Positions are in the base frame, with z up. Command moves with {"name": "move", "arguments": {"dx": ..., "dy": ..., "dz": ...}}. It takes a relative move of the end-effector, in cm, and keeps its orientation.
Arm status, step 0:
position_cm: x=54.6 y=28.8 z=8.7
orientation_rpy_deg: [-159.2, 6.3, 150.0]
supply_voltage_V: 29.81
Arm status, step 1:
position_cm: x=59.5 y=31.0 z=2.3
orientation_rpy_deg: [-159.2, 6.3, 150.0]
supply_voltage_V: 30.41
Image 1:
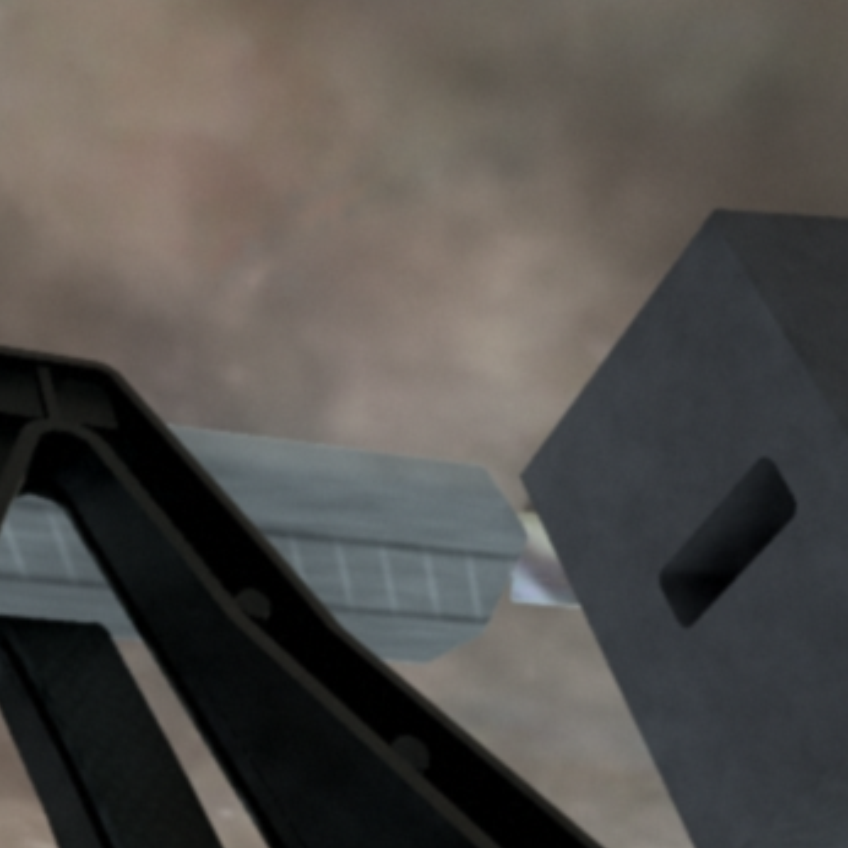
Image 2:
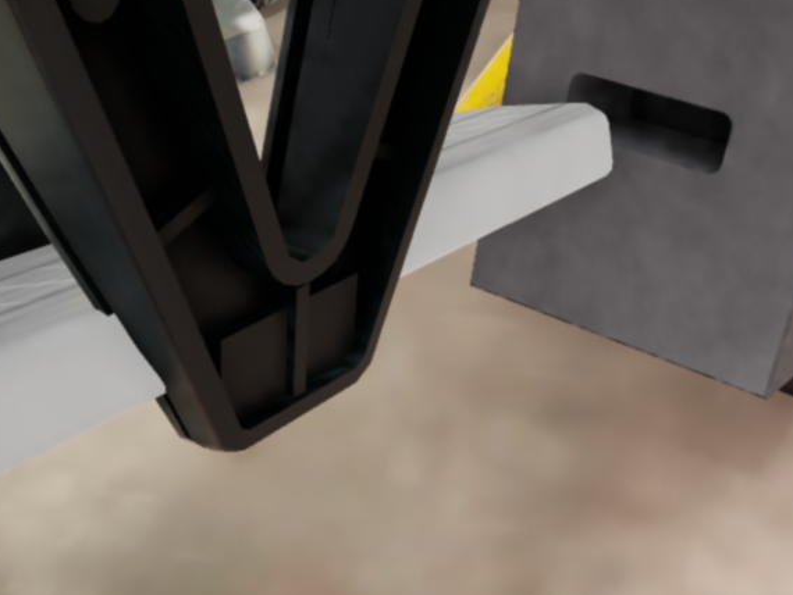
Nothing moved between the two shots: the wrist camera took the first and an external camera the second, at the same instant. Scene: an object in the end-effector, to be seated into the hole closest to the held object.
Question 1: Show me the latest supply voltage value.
30.41 V

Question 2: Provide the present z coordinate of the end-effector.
2.3

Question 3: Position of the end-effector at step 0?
x=54.6 y=28.8 z=8.7
